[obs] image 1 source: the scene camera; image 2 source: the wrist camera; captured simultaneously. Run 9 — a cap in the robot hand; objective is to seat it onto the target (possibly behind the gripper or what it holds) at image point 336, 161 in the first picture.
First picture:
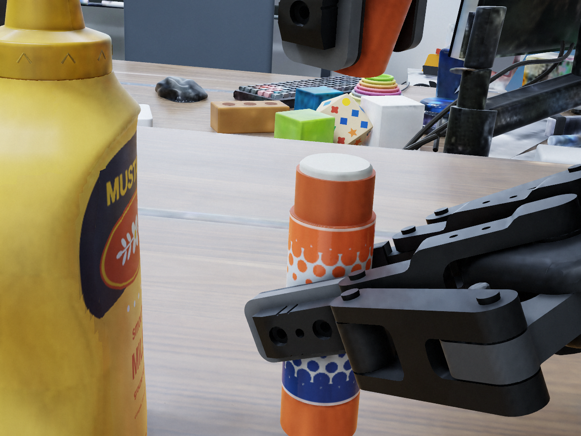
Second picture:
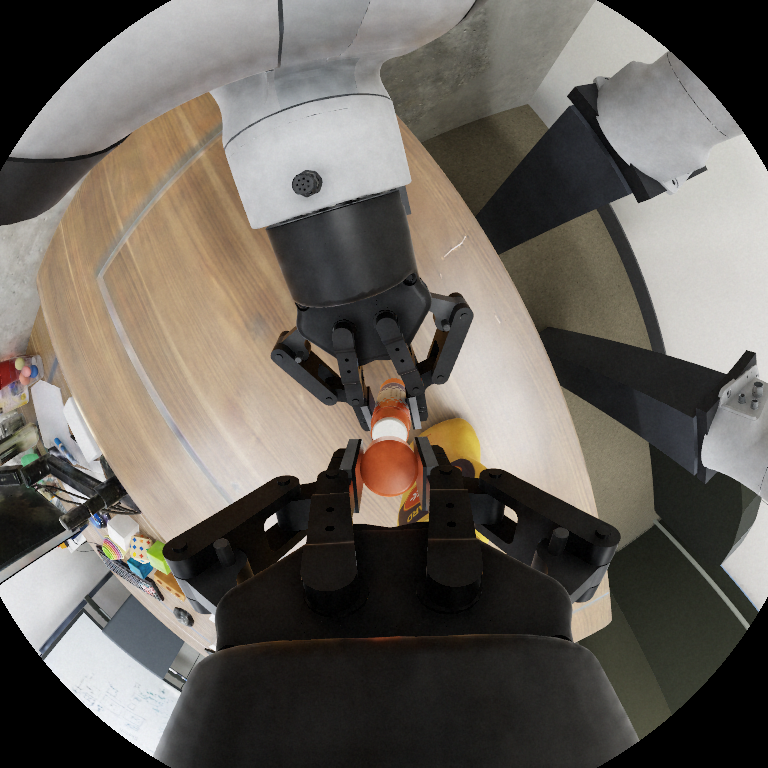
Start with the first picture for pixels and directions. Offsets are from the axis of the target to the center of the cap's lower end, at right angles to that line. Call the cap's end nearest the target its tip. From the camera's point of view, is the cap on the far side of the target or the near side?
The near side
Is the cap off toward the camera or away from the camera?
toward the camera
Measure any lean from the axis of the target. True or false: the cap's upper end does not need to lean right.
true
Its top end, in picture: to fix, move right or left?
left
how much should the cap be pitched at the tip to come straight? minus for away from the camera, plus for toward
+15°
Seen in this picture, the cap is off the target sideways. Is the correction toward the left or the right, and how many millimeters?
Toward the right, 1 mm
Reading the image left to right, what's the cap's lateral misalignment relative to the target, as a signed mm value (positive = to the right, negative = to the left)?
-1 mm
